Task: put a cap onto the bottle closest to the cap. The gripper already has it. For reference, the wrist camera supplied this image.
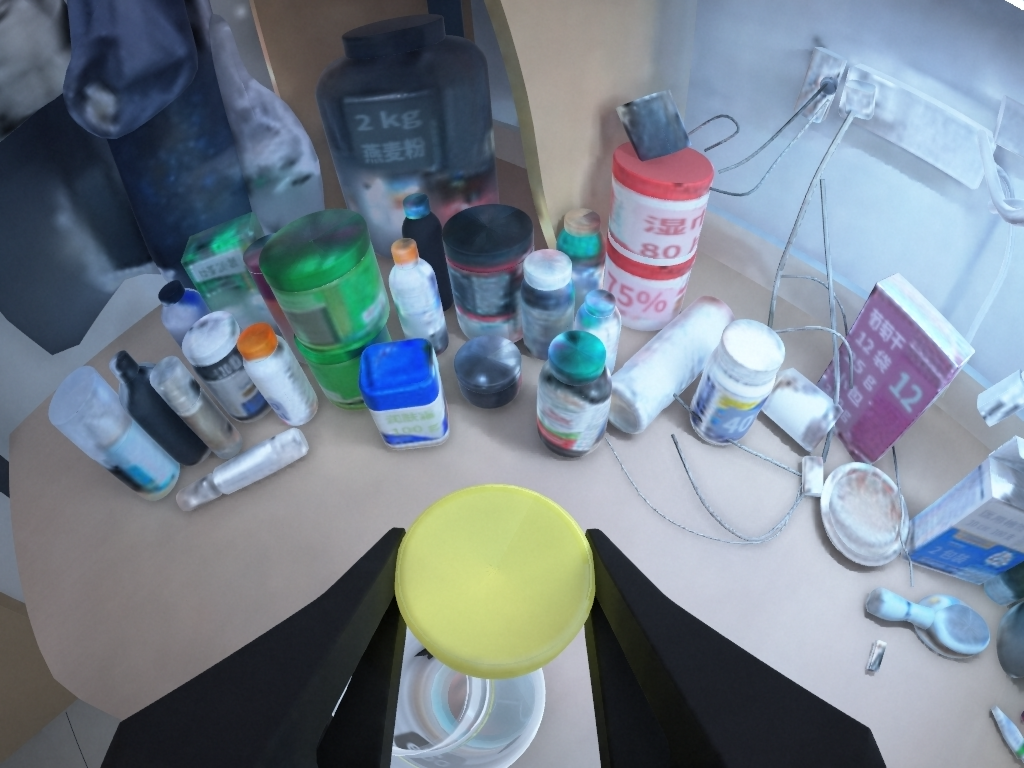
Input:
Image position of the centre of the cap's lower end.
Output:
(495, 592)
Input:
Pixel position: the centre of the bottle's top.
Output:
(394, 681)
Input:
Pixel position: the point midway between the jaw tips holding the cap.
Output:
(495, 549)
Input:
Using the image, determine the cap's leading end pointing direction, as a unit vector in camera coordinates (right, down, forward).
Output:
[-0.03, 0.64, 0.77]
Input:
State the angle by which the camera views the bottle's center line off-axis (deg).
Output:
16°
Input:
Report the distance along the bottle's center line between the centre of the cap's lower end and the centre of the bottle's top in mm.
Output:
4 mm
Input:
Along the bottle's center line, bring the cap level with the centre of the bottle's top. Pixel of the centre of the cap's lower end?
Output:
(496, 596)
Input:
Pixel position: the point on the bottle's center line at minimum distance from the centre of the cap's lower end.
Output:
(389, 680)
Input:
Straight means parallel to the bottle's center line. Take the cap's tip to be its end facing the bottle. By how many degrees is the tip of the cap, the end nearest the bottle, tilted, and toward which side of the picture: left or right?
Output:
5° to the left
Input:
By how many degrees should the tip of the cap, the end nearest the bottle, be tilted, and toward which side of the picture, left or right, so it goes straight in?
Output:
5° to the right
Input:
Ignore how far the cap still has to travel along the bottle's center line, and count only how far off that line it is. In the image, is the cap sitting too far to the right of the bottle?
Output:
Yes
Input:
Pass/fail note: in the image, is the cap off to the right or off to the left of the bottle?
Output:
Off to the right
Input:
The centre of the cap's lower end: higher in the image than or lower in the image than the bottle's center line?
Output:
Higher
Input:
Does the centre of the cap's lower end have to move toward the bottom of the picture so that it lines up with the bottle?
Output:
Yes
